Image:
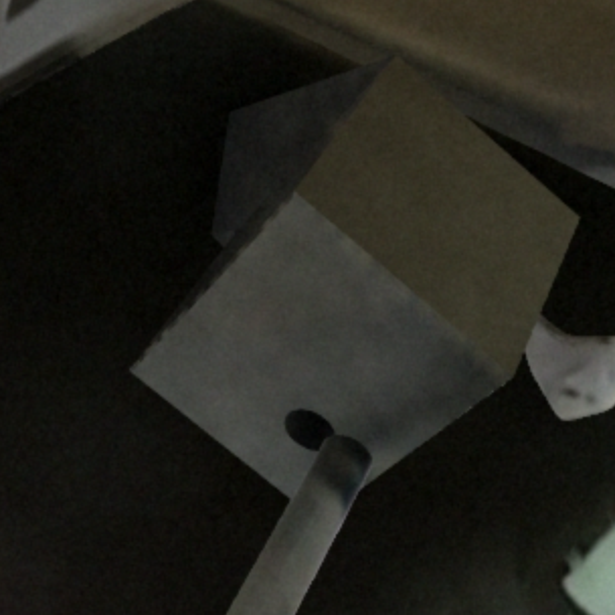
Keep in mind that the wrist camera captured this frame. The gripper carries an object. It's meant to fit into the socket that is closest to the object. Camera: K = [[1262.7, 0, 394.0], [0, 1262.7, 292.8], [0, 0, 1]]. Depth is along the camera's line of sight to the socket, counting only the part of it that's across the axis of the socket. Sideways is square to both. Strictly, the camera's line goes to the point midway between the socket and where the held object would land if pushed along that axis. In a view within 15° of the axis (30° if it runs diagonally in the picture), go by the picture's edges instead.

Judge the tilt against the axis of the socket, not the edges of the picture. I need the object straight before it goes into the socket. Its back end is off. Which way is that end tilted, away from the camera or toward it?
Away from the camera.

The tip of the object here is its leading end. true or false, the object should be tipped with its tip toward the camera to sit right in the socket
false

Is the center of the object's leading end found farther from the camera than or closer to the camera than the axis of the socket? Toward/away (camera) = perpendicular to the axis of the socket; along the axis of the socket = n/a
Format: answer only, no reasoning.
Closer

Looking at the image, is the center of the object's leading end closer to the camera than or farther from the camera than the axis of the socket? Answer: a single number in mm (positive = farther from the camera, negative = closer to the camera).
-4.9
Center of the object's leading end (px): x=352, y=444
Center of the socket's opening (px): x=309, y=430
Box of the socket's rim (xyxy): [284, 408, 335, 451]
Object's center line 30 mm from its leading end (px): x=275, y=587
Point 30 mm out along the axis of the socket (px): x=236, y=557
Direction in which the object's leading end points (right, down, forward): [0.38, -0.66, 0.64]
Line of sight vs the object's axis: 57°
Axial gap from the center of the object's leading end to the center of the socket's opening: 2.3 mm
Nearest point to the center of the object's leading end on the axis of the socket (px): x=304, y=439
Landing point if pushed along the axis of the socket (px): x=357, y=435
